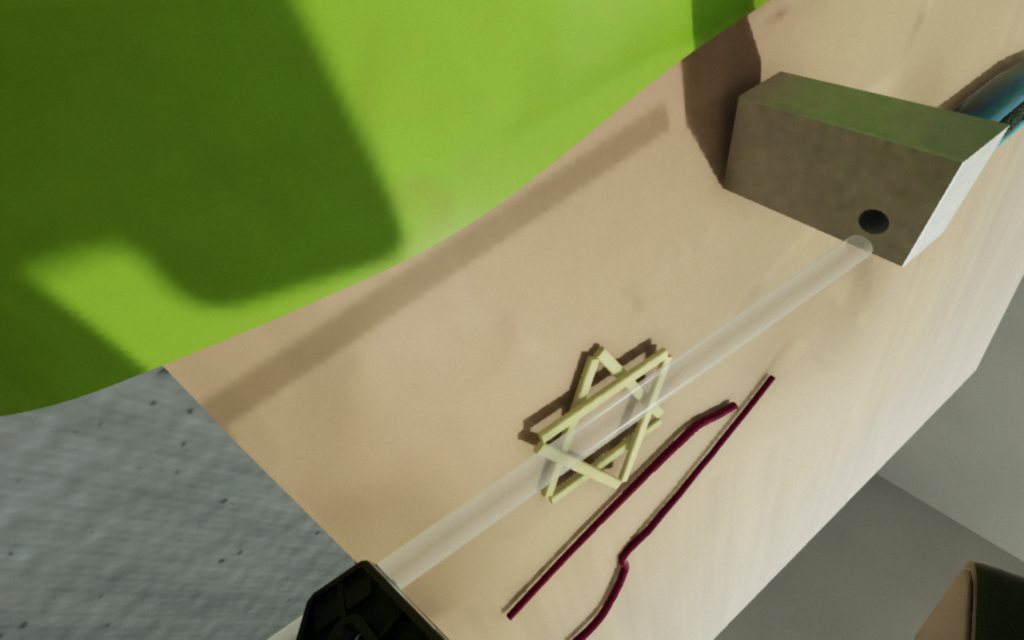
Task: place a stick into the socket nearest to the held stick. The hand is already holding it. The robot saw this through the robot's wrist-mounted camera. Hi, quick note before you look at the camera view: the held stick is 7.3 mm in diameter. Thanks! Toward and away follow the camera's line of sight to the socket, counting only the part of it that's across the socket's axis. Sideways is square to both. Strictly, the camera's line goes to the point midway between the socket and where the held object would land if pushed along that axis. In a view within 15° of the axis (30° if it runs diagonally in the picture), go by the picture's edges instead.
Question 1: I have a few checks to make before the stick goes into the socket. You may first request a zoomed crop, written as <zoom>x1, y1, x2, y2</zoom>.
<zoom>780, 160, 960, 340</zoom>
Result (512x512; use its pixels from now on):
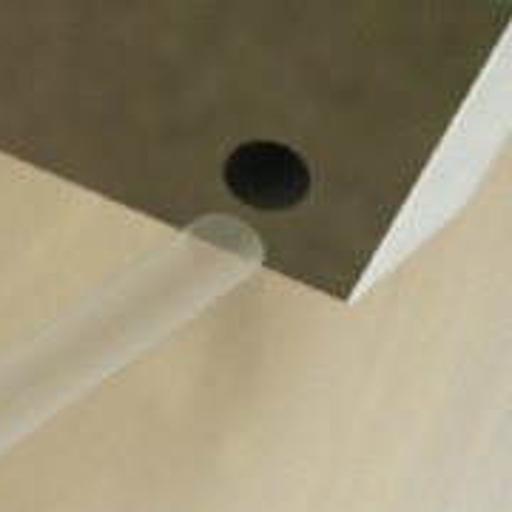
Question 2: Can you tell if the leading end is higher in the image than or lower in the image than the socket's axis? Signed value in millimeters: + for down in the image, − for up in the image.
2.8
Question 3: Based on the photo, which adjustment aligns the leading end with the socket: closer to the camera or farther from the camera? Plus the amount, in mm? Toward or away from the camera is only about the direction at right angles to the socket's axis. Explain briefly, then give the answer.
Leading end at [224, 246], socket at [265, 176]
Gap along the axis ≈ 10.9 mm
Pushed straight in, it lands at [289, 194]
Its miss has a component of 1.0 px closer to the camera
Scale that way ≈ 9.32 px/mm
Offset = 1.0 / 9.32 = 0.1 mm
So: 0.1 mm farther
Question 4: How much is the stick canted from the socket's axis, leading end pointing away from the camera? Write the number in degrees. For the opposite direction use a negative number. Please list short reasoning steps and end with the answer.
Leading end at [224, 246]
20 mm back along its center line: [85, 344]
If it were straight, that would be at [98, 347]
The difference has a component of 7.4 px farther from the camera
At about 8.18 px/mm, that's 7.4 / 8.18 = 0.9 mm
Its back end leans asin(0.9 / 20) = 3° that way, so its leading end points closer to the camera
So: -3
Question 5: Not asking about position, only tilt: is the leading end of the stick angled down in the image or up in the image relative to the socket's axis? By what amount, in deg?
3 deg down
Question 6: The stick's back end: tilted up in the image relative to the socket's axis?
Yes
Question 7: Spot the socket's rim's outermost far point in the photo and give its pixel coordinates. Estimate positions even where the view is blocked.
[237, 199]
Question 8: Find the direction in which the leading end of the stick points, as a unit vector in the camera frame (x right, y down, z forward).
[0.83, -0.51, 0.21]
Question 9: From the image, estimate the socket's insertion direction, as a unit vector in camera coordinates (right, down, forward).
[0.81, -0.53, 0.27]
